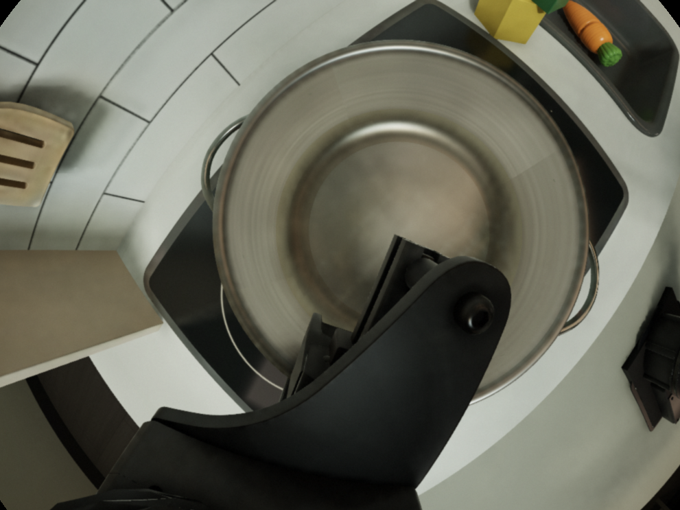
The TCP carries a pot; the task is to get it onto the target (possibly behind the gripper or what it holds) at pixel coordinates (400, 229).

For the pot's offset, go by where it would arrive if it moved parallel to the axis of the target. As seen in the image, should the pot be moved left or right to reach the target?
Right
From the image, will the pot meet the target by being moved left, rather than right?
No
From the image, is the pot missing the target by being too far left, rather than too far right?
Yes
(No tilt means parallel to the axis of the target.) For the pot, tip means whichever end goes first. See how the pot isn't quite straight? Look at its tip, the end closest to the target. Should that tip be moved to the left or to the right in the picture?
Left
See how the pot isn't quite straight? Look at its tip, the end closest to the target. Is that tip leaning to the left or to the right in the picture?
Right
